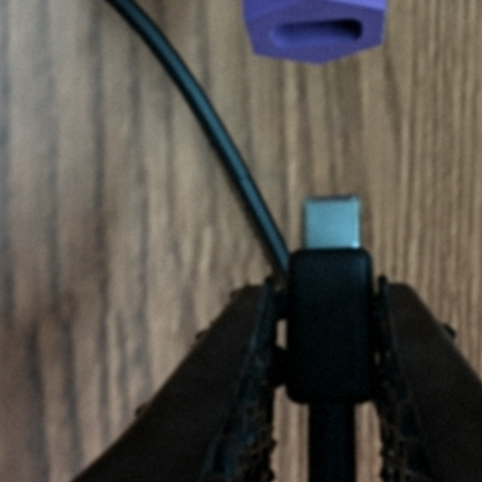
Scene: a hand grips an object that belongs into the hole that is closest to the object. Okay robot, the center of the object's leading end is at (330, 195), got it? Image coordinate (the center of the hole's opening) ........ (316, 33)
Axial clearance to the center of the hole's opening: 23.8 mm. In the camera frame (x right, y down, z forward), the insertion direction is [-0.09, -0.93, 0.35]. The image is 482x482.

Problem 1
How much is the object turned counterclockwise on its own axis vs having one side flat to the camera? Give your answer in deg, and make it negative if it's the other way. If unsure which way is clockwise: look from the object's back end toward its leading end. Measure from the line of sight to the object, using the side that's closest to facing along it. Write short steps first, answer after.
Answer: Across its leading end, its midline runs from (300, 196) to (360, 193)
Square to the camera, that would run from (299, 195) to (361, 195)
So it's rolled about 11° counterclockwise
Answer: +11
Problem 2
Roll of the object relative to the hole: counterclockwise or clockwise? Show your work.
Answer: Across its leading end, its midline runs from (300, 196) to (360, 193)
Matched to the hole, that would run from (299, 195) to (361, 195)
So it's rolled about 10° counterclockwise
Answer: Counterclockwise
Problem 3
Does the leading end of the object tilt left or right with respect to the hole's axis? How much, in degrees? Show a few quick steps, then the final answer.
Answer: Leading end at (330, 195)
30 mm back along its center line: (331, 440)
If it were straight, that would be at (350, 440)
The difference has a component of 19.0 px left
At about 8.34 px/mm, that's 19.0 / 8.34 = 2.3 mm
Its back end leans asin(2.3 / 30) = 4° that way, so its leading end points right
Answer: Right, 4°
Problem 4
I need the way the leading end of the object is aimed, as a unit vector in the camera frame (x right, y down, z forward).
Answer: [-0.01, -0.94, 0.33]
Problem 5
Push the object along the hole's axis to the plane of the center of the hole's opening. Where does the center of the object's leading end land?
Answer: (317, 35)
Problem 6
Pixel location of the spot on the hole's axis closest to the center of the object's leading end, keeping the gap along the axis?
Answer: (330, 194)
